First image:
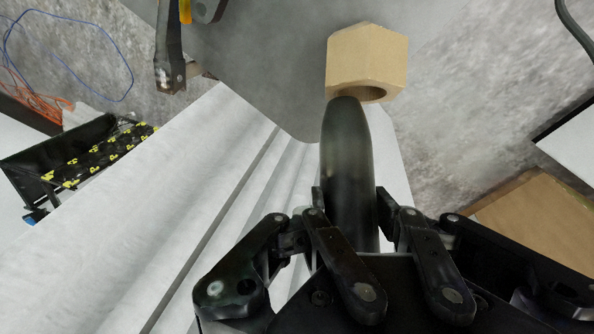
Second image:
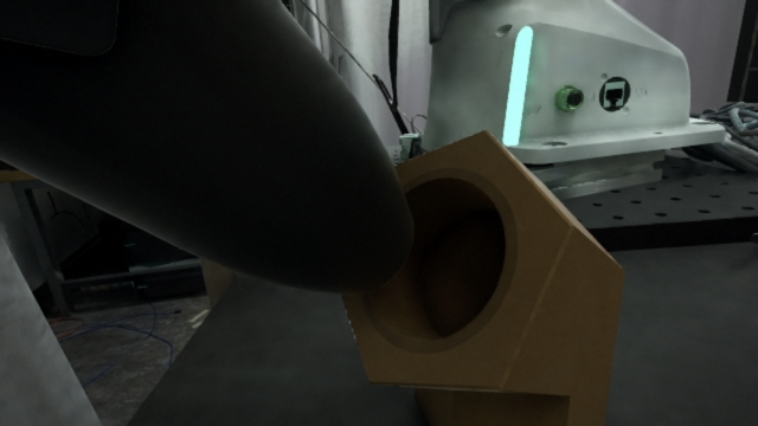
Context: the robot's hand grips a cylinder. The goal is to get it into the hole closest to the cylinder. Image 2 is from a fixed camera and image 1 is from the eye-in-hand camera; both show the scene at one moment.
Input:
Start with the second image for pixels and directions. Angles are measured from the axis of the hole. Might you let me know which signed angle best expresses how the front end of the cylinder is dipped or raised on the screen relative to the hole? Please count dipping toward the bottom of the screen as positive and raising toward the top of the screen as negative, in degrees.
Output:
+12°

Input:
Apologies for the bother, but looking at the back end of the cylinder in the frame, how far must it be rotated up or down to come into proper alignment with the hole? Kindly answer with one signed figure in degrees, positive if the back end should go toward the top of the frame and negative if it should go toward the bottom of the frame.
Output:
-12°

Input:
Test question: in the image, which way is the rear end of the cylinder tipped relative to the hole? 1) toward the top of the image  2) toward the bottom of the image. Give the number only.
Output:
1

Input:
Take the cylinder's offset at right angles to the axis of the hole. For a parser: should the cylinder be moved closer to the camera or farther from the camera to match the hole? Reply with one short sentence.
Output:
It should be moved closer to the camera.

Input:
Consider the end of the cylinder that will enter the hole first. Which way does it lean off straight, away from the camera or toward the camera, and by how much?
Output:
Away from the camera, 5°

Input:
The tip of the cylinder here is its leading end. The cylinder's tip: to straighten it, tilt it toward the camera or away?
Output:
Toward, by 5°.
